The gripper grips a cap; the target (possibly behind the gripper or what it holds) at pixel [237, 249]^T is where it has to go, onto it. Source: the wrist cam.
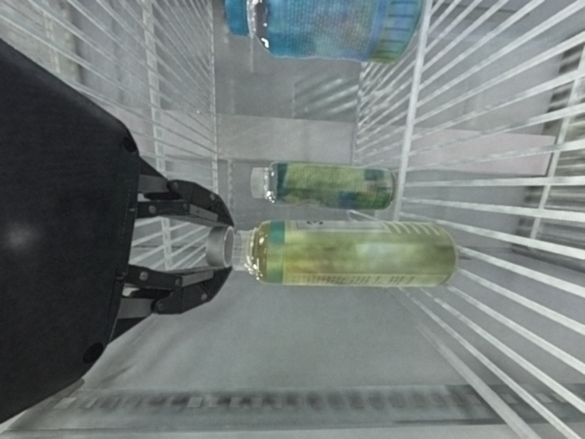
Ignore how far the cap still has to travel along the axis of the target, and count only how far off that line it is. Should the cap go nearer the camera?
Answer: Yes

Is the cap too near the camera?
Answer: No
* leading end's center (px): [229, 246]
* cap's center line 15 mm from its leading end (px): [213, 246]
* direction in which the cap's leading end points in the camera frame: [1.00, 0.04, 0.08]
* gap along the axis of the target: 12.7 mm
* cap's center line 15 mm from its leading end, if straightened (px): [213, 246]
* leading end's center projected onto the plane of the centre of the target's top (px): [242, 246]
